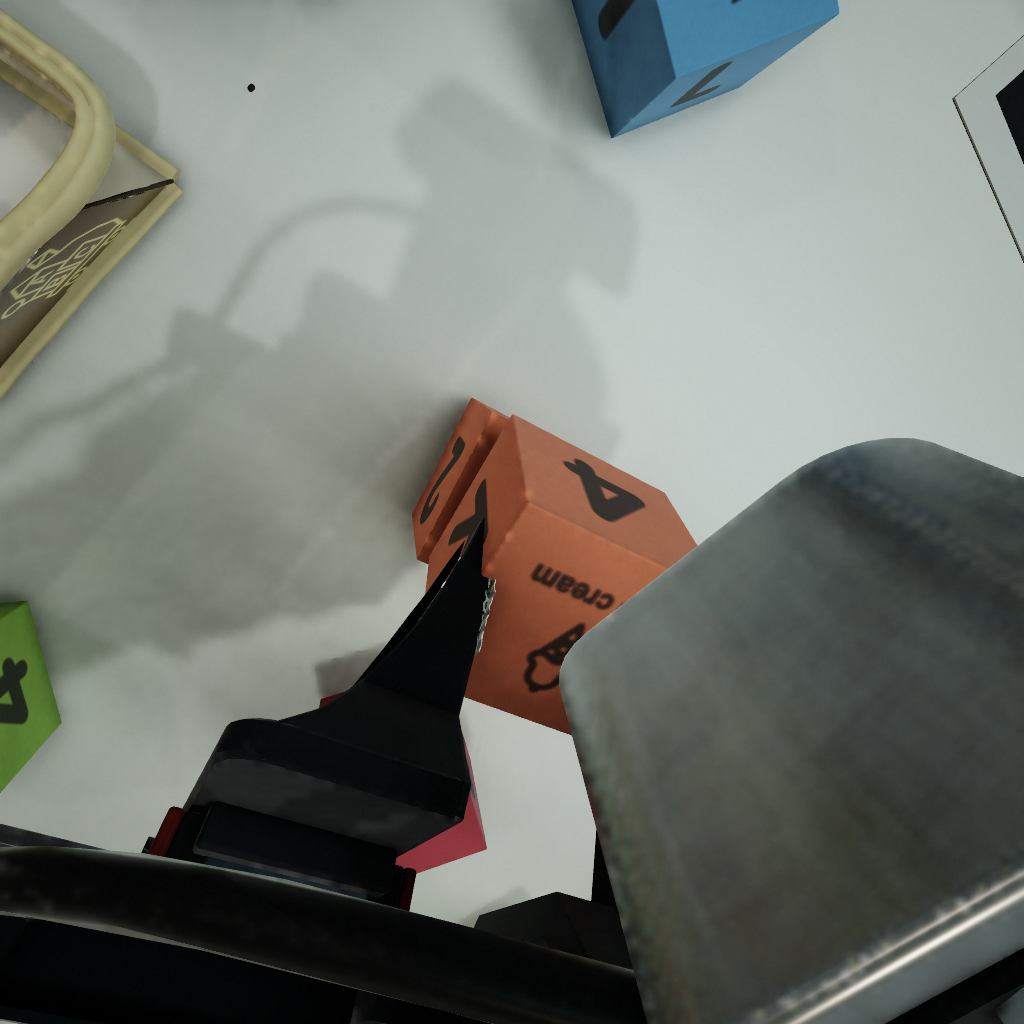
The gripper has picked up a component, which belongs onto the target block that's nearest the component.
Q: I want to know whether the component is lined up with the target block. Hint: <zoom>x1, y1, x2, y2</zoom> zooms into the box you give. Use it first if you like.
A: <zoom>290, 290, 730, 730</zoom>
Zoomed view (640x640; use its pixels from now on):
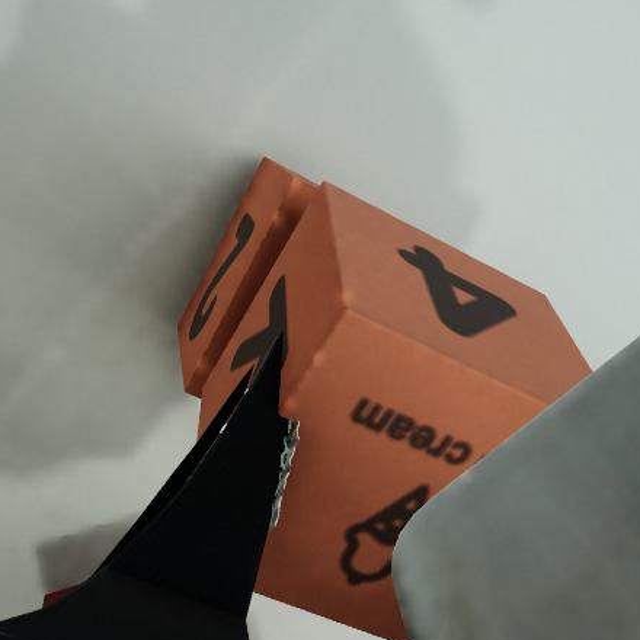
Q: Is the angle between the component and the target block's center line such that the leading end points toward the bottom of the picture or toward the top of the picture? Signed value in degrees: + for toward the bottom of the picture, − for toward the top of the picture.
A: -13
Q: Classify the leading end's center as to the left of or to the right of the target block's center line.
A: right
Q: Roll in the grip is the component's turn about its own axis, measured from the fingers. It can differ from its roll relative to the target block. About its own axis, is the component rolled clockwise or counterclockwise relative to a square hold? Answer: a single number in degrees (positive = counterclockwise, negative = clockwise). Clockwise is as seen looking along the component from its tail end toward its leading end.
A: 0
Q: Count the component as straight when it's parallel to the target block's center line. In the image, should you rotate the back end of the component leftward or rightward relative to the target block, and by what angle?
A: Rightward, 7°
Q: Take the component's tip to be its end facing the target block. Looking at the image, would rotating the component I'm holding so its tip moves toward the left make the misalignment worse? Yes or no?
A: No
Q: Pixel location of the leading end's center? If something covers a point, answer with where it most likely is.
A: x=371, y=341
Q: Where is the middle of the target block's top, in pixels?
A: x=343, y=336
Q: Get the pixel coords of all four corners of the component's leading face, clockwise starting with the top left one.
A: x=323, y=178, x=546, y=294, x=410, y=476, x=201, y=387
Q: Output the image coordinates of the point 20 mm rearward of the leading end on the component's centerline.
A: x=383, y=398
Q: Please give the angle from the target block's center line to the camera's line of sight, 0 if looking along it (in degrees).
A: 21
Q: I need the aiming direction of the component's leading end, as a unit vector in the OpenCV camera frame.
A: [-0.06, -0.48, 0.87]
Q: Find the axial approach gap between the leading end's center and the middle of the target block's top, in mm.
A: 12
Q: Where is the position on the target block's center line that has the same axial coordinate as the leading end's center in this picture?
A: x=356, y=353
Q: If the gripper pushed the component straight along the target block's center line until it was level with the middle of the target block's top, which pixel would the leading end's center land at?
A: x=357, y=325
